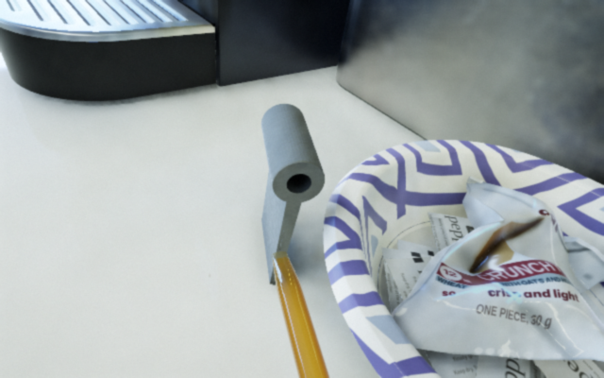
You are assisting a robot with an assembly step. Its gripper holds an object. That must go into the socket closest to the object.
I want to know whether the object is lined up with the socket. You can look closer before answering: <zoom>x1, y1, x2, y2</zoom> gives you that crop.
<zoom>100, 88, 390, 378</zoom>
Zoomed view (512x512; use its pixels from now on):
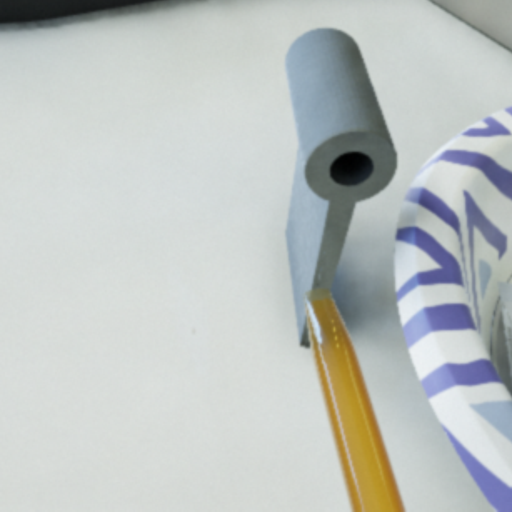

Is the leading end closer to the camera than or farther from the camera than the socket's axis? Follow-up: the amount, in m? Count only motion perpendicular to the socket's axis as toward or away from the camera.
Closer, 0.0030 m

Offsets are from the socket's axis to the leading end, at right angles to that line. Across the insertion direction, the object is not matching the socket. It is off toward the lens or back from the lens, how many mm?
Toward the lens, 3.0 mm.
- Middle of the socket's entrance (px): [351, 169]
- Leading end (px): [316, 292]
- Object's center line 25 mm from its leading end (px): [365, 467]
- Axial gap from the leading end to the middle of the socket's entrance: 0.0274 m
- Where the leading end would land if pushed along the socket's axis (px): [295, 167]
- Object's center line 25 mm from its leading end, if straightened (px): [345, 470]
